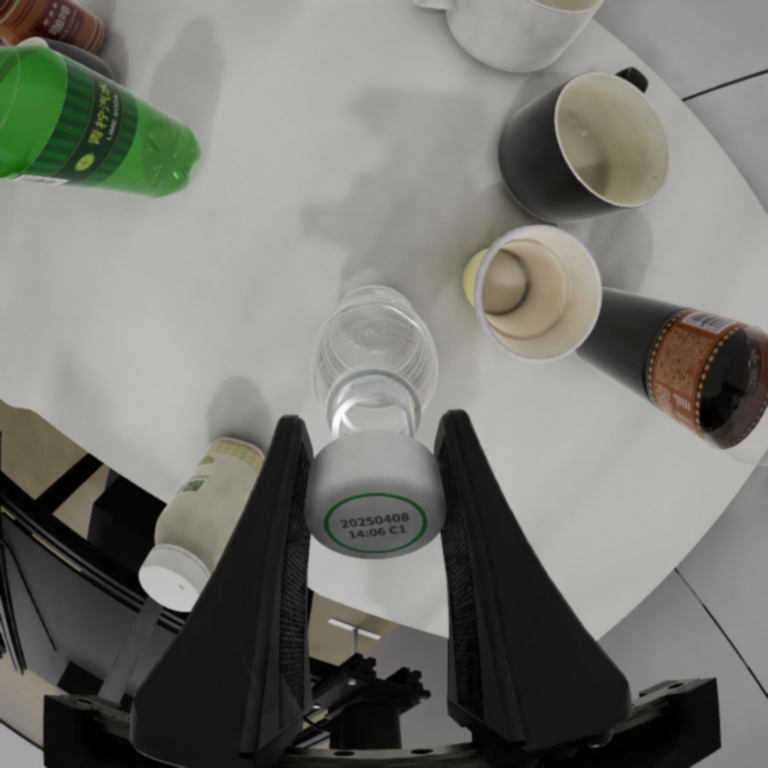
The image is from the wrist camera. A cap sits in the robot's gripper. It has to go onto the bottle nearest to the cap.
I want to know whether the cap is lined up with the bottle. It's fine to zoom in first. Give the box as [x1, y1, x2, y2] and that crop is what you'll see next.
[240, 330, 470, 560]
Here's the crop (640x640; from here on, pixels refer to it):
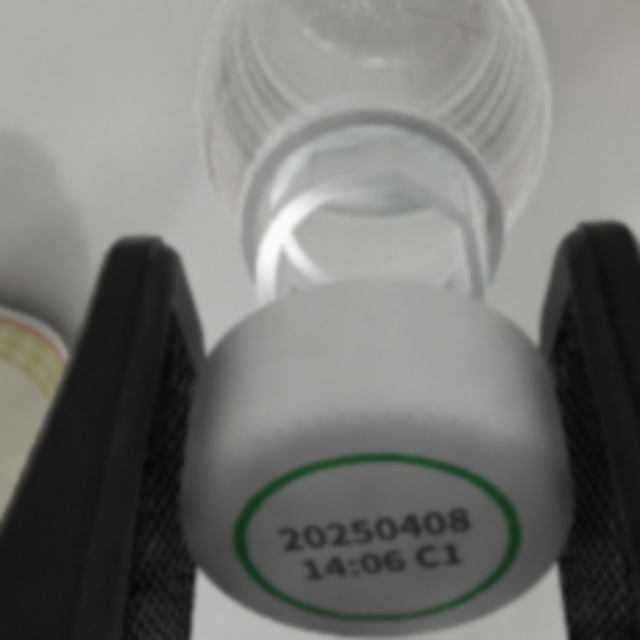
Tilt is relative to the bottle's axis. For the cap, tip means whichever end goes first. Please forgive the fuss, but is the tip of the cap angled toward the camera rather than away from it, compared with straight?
Yes
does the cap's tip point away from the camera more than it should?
no
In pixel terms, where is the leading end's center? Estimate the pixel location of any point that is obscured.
[374, 413]
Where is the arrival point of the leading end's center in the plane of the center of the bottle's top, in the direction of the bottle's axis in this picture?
[373, 278]
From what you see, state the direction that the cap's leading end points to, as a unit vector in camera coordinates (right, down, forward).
[-0.04, -0.55, 0.83]
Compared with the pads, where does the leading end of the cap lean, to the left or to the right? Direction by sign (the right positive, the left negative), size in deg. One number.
0
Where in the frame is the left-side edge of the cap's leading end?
[194, 413]
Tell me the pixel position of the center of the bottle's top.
[372, 282]
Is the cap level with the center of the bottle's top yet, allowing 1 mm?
No
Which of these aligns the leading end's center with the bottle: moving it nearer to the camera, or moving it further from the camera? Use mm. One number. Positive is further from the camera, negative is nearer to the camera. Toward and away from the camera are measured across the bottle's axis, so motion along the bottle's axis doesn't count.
+0.5
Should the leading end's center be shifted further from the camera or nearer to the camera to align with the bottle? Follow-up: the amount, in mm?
0.5 mm further
